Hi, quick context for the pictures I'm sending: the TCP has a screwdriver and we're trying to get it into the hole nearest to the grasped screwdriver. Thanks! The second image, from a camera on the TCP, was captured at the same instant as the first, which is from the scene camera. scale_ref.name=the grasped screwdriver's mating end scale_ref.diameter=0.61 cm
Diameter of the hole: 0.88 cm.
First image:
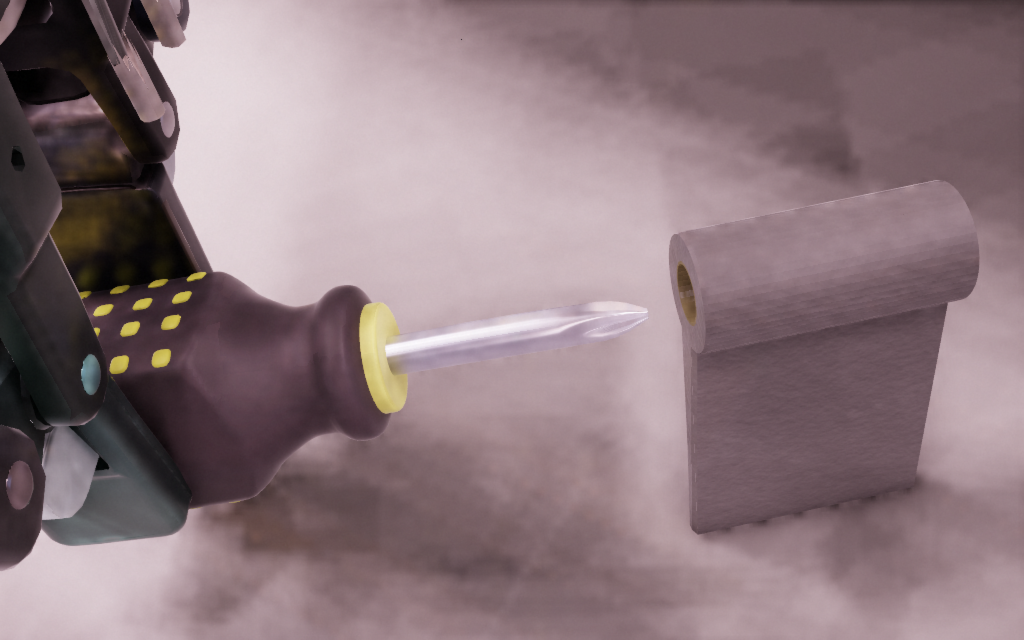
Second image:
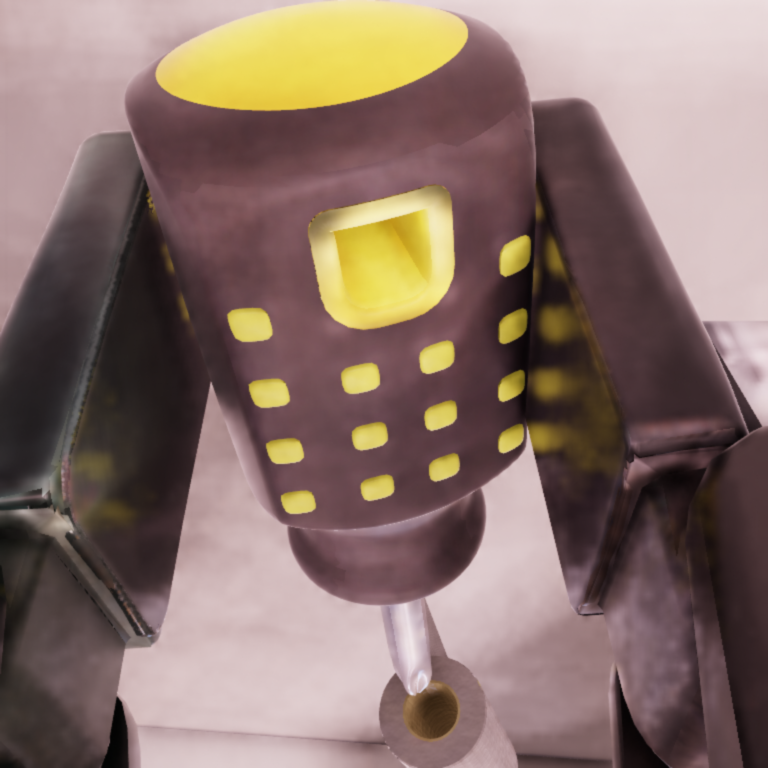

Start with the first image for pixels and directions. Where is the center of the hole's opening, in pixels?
x=686, y=293

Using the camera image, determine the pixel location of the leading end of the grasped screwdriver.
x=647, y=313

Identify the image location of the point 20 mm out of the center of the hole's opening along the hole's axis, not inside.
x=552, y=321

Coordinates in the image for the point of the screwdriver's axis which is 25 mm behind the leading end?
x=481, y=340

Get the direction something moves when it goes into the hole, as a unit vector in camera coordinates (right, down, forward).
[0.98, -0.20, 0.07]

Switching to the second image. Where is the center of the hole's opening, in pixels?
x=431, y=710

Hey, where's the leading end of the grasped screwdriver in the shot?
x=415, y=690

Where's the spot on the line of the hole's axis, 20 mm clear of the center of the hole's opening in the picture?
x=401, y=670

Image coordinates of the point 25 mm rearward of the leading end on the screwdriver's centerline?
x=402, y=604

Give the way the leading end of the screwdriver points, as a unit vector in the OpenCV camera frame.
[0.10, 0.74, 0.66]

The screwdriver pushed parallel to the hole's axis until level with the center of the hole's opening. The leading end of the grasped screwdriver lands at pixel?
x=424, y=701

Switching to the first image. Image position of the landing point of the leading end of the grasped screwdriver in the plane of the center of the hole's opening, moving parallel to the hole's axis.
x=688, y=305

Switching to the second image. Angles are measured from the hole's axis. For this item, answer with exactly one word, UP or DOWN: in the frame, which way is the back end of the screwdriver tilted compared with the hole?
UP

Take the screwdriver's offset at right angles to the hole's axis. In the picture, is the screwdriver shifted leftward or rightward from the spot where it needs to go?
It's shifted leftward.

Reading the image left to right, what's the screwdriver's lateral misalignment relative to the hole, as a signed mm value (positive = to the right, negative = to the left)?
-1.1 mm

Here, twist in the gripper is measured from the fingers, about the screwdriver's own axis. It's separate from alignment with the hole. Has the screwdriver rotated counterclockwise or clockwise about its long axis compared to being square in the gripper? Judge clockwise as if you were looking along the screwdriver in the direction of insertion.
counterclockwise

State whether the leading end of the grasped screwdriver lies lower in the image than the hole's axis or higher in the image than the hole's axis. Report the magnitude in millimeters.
1.4 mm higher

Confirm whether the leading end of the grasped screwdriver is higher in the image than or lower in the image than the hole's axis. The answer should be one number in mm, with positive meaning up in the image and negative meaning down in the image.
1.4

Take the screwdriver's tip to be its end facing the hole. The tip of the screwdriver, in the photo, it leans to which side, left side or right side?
left

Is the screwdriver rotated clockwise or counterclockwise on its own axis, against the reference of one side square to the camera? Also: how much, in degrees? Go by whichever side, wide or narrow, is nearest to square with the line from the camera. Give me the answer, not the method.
20 deg counterclockwise

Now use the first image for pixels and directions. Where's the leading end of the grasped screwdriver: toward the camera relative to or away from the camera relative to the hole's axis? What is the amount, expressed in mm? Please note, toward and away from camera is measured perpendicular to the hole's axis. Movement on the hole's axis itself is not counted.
0.5 mm away

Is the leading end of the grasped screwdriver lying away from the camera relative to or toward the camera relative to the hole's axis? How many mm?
0.5 mm away

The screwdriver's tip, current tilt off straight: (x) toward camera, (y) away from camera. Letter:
x

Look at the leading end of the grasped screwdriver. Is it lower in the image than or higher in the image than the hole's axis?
lower

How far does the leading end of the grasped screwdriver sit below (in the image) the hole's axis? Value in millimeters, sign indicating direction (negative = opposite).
1.7
